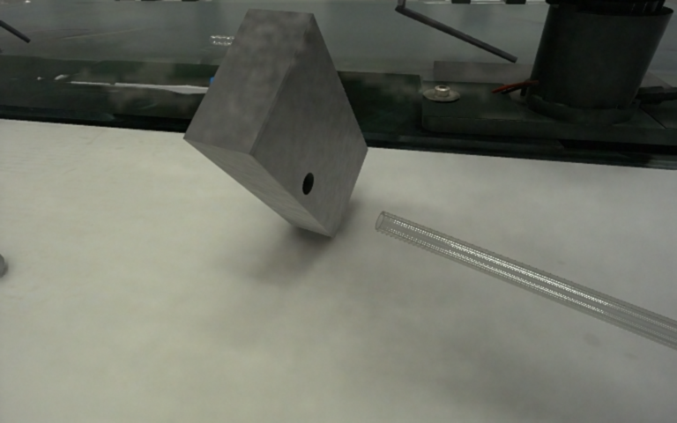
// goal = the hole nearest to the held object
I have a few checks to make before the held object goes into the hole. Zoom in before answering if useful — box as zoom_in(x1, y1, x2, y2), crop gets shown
zoom_in(230, 60, 510, 340)
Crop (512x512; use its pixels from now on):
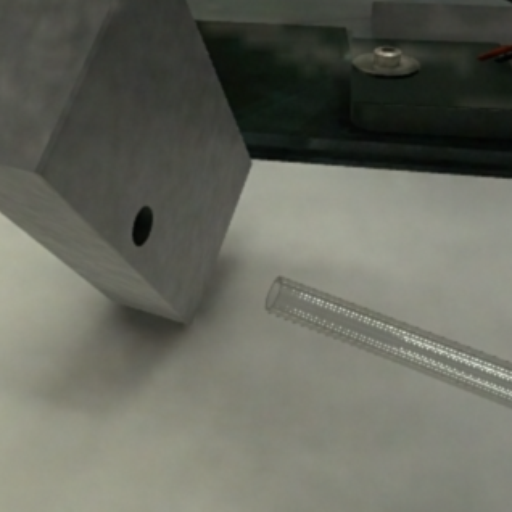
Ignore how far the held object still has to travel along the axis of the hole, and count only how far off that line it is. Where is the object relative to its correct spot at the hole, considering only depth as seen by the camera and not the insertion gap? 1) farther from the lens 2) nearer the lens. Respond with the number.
2
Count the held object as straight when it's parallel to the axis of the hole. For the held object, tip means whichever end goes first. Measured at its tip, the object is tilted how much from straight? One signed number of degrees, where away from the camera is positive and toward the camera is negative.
+2°
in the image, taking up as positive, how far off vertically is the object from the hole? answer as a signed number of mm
-5.7 mm
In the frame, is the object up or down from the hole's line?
It's down from the line in the frame.
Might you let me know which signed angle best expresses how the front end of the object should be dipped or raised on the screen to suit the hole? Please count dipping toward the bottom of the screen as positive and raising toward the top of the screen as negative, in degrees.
+5°
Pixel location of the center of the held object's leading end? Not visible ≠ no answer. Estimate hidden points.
(273, 294)
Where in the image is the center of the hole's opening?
(142, 226)
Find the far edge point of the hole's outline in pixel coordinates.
(151, 229)
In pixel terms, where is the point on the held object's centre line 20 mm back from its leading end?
(386, 337)
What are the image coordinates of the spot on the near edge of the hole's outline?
(133, 223)
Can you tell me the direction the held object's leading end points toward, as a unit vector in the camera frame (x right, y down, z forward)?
[-0.86, -0.34, 0.38]
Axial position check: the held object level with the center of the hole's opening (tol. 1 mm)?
no
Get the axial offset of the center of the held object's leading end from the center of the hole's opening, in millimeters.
30.2
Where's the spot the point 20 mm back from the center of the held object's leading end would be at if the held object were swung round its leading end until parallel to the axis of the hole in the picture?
(390, 326)
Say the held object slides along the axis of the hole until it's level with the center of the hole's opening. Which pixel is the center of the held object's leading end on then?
(121, 251)
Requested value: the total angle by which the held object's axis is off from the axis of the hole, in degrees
6
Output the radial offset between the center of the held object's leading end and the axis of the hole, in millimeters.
8.2
